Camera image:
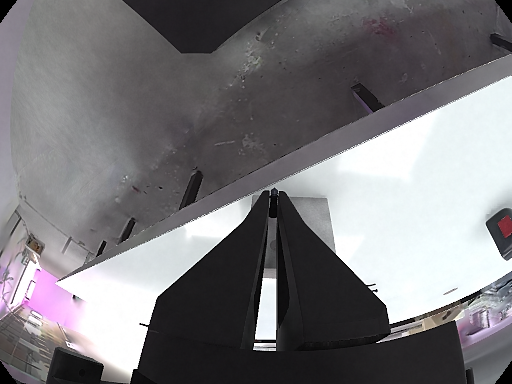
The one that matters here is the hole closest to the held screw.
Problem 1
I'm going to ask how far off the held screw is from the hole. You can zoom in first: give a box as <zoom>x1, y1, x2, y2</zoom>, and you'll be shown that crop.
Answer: <zoom>220, 170, 320, 270</zoom>
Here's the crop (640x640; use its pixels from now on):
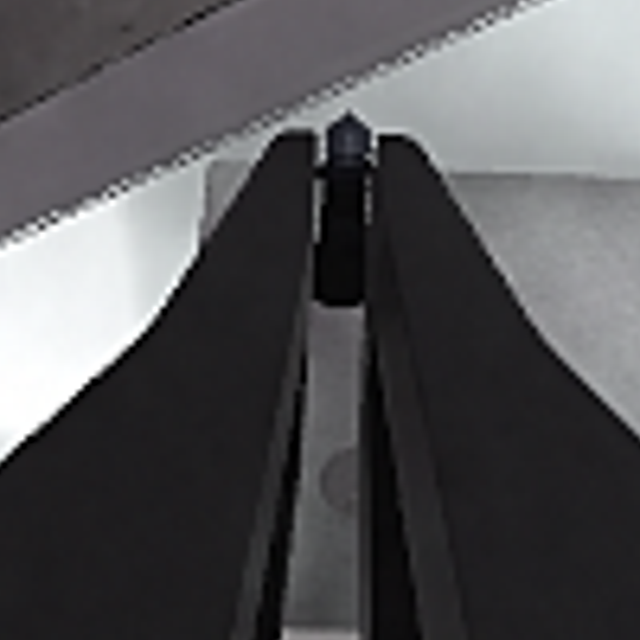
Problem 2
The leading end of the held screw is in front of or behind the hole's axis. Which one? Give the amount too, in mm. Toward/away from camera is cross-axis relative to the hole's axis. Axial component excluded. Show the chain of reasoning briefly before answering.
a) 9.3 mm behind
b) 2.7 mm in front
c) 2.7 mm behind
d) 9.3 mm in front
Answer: Leading end at [338, 273], hole at [360, 482]
Gap along the axis ≈ 29.1 mm
Pushed straight in, it lands at [326, 455]
Its miss has a component of 24.1 px away from the viewer
Scale that way ≈ 8.83 px/mm
Offset = 24.1 / 8.83 = 2.7 mm
Answer: c
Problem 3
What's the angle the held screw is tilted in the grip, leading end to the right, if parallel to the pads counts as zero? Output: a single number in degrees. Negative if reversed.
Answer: 0
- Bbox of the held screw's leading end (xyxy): [294, 239, 382, 308]
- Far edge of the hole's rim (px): [363, 446]
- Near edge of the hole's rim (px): [357, 519]
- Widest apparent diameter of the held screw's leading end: 88 px
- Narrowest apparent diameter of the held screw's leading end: 69 px
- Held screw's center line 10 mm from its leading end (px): [344, 193]
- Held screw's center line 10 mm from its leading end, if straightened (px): [343, 191]
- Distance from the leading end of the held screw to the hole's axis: 4.5 mm
